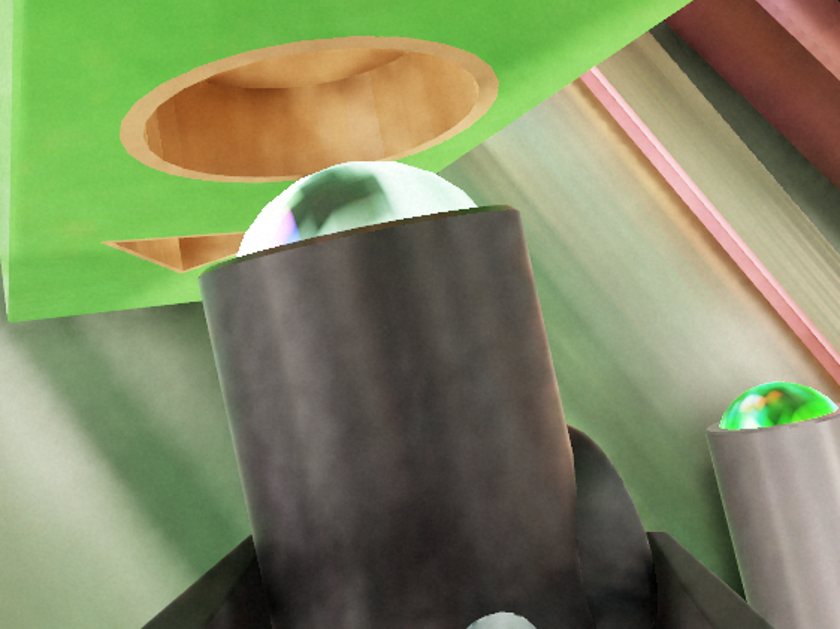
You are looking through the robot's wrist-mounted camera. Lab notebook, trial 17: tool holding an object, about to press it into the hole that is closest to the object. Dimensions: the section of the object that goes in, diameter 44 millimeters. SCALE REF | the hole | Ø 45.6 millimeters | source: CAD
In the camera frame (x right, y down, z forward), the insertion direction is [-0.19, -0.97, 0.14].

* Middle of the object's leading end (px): (345, 166)
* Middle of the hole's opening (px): (318, 124)
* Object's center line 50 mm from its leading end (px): (422, 523)
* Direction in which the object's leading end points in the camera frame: [-0.21, -0.98, 0.01]
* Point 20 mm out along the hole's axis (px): (343, 264)
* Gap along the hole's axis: 7 mm
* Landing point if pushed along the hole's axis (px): (336, 121)
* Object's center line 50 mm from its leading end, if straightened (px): (412, 537)
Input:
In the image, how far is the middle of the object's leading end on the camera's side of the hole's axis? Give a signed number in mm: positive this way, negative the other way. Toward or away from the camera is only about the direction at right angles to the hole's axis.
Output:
0
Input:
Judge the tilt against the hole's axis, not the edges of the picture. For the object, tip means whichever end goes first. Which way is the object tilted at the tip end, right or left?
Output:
Left
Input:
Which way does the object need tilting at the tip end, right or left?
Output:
Right
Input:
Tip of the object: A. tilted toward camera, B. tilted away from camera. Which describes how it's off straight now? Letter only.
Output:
A
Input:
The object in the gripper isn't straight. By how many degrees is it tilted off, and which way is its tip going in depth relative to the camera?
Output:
7°, tip toward the camera
